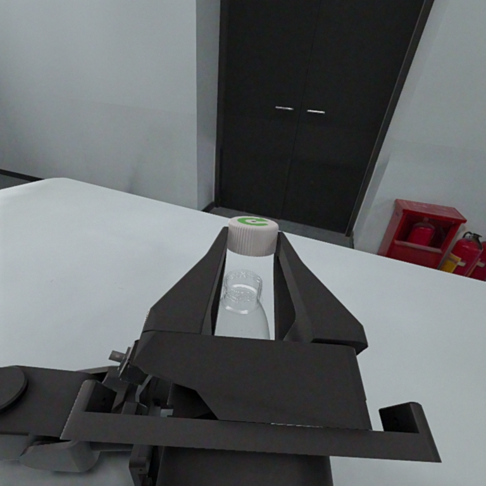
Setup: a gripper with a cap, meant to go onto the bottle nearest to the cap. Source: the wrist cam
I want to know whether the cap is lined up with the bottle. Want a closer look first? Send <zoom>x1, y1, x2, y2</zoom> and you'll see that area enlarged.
<zoom>160, 210, 290, 340</zoom>
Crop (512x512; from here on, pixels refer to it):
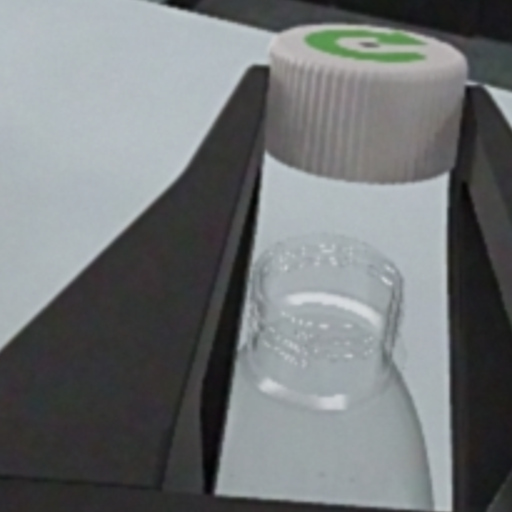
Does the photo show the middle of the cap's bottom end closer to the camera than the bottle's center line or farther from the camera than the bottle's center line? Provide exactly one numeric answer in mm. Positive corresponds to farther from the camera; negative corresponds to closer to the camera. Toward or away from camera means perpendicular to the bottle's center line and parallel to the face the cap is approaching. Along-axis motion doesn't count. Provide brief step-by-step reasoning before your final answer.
Bottom at [358, 147], bottle at [328, 277]
Gap along the axis ≈ 30.8 mm
Pushed straight on, it lands at [339, 295]
Its miss has a component of 16.1 px closer to the camera
Scale that way ≈ 3.61 px/mm
Offset = 16.1 / 3.61 = 4.5 mm
Answer: -4.5
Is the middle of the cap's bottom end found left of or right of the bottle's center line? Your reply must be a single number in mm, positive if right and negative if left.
2.5
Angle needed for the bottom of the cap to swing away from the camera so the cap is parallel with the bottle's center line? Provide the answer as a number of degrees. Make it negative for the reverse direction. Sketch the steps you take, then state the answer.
If it were straight, the cap would be seen about 59° from end-on
It's seen about 71° from end-on
Its top leans 71 - 59 = 12° farther from the camera, so its bottom points closer to the camera
Answer: 12
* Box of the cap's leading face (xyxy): [260, 117, 456, 184]
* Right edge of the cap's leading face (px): [456, 158]
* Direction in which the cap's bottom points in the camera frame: [-0.09, 0.95, 0.31]
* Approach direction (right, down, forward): [-0.09, 0.86, 0.51]
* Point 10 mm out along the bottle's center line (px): [333, 233]
